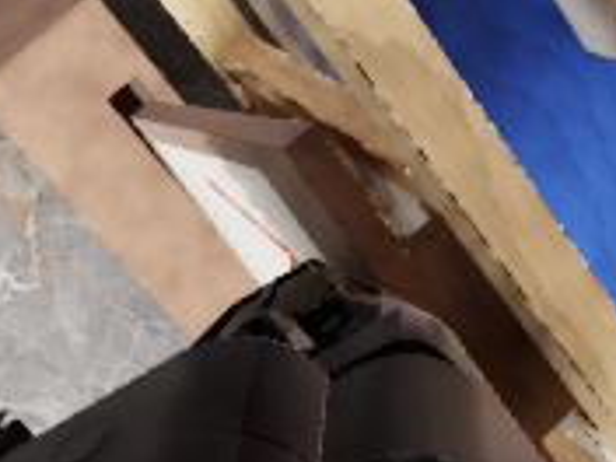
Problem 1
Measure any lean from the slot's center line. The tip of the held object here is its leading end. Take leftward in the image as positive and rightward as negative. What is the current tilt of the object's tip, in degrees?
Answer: -2.5°
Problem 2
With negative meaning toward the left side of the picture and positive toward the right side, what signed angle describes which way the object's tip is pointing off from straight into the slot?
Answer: +2.5°
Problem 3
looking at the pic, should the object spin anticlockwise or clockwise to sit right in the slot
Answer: anticlockwise
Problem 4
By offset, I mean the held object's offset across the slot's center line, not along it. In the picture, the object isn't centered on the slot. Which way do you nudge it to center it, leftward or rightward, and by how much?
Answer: Rightward, 3.2 mm
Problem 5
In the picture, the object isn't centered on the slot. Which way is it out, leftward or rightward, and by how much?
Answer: Leftward, 3.2 mm
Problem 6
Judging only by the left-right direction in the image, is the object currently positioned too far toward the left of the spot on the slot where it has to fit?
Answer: Yes
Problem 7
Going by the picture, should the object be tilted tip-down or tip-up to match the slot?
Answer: tip-up
